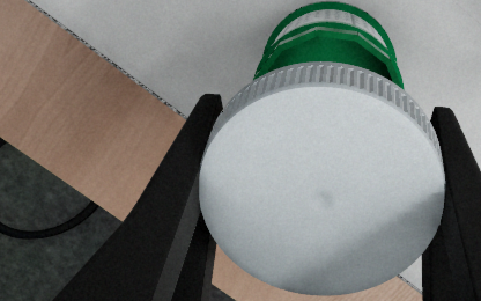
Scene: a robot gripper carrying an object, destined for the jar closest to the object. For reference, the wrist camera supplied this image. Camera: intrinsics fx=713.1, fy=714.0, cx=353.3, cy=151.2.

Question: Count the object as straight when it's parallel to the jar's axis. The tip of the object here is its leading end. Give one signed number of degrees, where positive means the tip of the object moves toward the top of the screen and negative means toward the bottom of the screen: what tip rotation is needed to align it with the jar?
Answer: -12

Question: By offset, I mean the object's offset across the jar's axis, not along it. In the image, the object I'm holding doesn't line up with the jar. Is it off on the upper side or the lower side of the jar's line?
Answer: lower
